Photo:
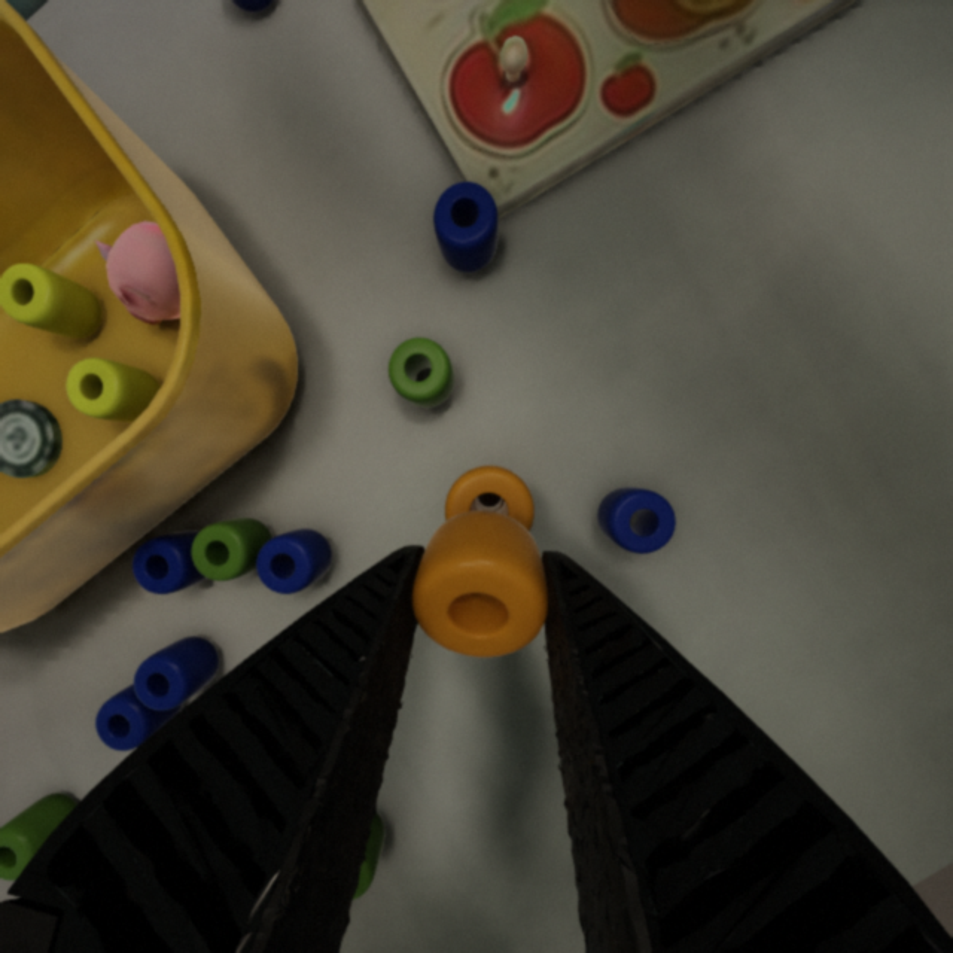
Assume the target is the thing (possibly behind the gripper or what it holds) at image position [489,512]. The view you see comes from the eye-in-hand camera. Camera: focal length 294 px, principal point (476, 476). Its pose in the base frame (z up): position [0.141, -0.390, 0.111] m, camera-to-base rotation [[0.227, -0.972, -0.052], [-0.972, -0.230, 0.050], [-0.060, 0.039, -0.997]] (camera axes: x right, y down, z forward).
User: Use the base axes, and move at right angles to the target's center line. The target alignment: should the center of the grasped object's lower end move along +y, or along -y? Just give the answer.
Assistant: +y
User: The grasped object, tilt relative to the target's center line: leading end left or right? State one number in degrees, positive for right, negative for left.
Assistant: 1
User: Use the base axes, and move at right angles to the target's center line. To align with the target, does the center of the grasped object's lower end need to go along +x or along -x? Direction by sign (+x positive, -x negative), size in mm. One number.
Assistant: 8.2
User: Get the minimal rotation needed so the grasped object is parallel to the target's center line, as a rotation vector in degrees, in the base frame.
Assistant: [-4, 22, 0]
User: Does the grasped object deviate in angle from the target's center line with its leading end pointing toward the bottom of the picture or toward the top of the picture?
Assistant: Up
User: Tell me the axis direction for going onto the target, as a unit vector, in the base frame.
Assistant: [0.00, 0.00, -1.00]
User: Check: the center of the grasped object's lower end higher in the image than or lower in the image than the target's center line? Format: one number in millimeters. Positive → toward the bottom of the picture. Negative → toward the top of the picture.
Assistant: 8.1
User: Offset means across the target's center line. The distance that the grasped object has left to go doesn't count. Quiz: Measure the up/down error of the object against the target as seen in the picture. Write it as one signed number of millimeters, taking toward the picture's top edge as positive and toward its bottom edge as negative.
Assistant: -8.1 mm
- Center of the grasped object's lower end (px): (483, 552)
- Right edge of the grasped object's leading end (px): (536, 554)
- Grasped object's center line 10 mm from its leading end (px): (480, 581)
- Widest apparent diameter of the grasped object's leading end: 105 px
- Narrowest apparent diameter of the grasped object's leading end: 84 px
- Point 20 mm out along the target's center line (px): (487, 526)
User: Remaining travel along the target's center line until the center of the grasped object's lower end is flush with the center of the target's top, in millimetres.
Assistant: Unclear from nearly end-on: probably 9 to 20 mm. A side view would settle it.
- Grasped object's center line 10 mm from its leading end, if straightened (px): (481, 566)
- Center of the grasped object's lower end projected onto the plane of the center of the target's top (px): (484, 539)
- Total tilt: 22 degrees
